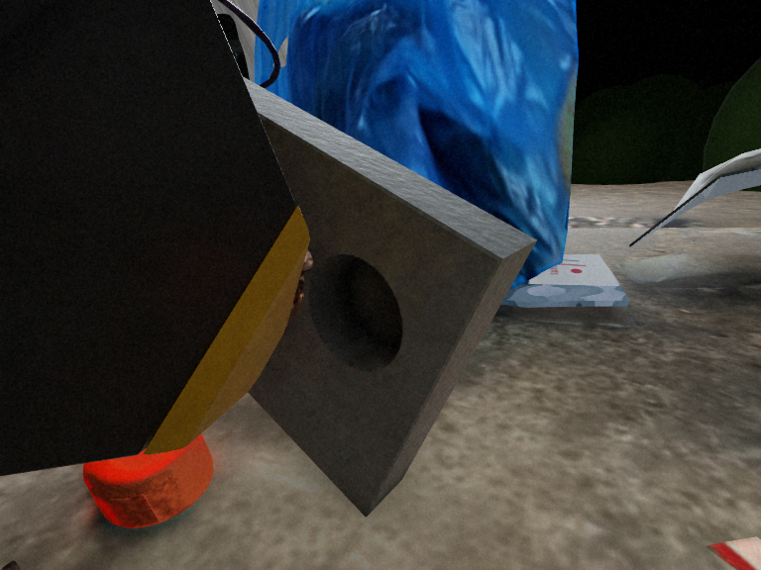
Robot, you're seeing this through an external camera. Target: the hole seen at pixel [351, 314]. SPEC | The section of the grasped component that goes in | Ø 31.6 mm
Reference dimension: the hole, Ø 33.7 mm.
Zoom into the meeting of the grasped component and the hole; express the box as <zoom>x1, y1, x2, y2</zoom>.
<zoom>60, 90, 410, 440</zoom>
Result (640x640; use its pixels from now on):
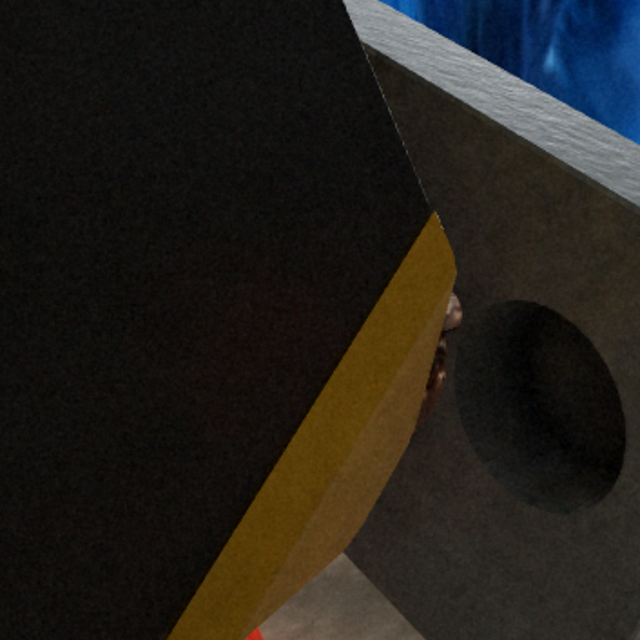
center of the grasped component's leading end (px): (446, 309)
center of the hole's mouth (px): (532, 410)
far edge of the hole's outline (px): (464, 429)
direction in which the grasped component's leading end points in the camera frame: [0.62, -0.27, 0.73]
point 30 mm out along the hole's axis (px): (366, 489)
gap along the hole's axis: 0.8 mm
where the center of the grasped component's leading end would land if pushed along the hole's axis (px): (450, 308)
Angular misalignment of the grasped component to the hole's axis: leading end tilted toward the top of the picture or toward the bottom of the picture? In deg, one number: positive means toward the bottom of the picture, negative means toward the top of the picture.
0
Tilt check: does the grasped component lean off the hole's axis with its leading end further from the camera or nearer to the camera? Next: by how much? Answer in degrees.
1° nearer
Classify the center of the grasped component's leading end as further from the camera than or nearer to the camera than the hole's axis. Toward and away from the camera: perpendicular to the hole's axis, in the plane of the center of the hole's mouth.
further
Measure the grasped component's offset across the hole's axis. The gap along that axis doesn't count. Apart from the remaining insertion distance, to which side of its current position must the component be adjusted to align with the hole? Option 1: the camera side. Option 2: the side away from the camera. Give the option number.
1
